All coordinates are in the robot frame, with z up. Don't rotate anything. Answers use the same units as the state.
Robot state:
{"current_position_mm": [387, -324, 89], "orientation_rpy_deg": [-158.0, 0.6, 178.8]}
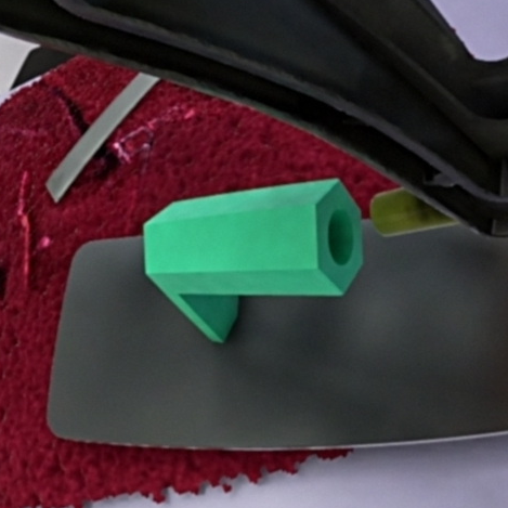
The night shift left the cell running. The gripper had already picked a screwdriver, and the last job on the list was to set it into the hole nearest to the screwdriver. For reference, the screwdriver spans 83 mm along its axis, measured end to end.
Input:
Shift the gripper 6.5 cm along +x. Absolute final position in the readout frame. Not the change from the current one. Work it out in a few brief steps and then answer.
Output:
Now at [387, -324, 89]
Move by [65, 0, 0]
x: 387 + 65 = 452
y: -324 + 0 = -324
z: 89 + 0 = 89
Final answer: [452, -324, 89]
